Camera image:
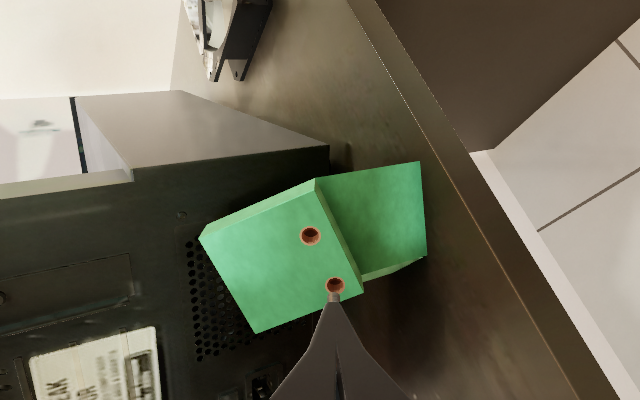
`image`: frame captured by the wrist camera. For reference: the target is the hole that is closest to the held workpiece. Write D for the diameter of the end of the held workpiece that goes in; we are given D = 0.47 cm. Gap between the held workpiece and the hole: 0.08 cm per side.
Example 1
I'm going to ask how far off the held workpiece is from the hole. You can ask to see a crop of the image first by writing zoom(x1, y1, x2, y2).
zoom(280, 220, 380, 320)
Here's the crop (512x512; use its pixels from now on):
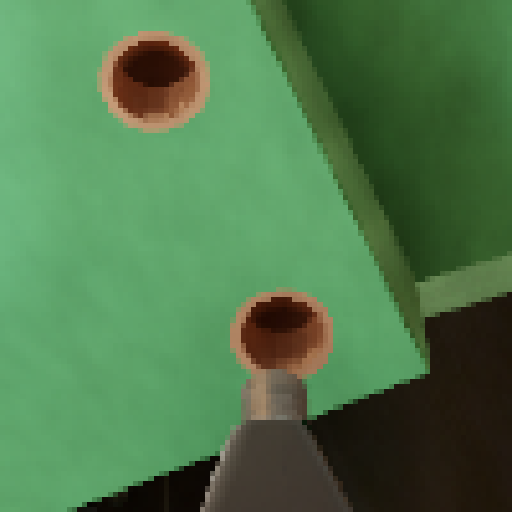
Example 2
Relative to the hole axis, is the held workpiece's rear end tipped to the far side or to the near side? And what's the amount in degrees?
Hard to tell from this view: somewhere between 11.0° to the near side and 25.0° to the far side. A closer look or another angle would help.
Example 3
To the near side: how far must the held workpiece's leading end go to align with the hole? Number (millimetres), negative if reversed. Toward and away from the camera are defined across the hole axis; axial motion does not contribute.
-2
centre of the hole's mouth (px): (282, 335)
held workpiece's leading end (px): (274, 388)
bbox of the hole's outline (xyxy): [240, 298, 325, 372]
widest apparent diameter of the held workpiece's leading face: 67 px
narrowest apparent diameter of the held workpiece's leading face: 51 px
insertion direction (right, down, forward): [0.01, -0.34, 0.94]
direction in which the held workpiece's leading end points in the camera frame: [0.00, -0.48, 0.87]
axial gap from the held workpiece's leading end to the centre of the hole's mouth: 11 mm
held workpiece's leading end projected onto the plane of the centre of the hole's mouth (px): (271, 311)
